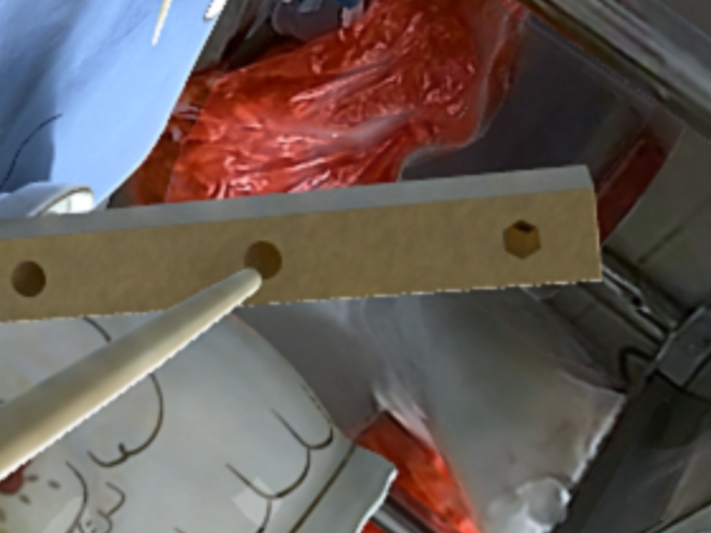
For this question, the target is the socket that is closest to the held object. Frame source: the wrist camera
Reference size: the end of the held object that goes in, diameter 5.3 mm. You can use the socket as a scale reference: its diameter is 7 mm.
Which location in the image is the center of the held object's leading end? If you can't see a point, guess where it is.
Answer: (251, 278)
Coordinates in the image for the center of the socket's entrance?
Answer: (262, 260)
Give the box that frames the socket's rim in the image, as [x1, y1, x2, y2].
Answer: [243, 241, 282, 279]
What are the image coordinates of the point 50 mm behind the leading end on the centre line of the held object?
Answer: (148, 344)
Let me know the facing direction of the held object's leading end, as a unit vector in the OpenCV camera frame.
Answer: [0.31, -0.13, 0.94]
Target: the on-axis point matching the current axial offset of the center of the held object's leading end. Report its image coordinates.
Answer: (232, 280)
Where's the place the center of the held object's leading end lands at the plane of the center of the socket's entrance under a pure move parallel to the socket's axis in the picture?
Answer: (280, 258)
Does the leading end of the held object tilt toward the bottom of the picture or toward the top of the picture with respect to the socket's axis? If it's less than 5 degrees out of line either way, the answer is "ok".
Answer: ok
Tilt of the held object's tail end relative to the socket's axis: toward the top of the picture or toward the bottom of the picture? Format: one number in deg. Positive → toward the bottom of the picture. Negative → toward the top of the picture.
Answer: 1
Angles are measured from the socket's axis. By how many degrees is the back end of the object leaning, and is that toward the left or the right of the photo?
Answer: 3°, toward the left.
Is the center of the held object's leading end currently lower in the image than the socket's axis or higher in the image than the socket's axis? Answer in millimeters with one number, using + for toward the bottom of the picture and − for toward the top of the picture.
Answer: -1
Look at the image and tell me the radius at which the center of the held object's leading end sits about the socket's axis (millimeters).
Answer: 3 mm
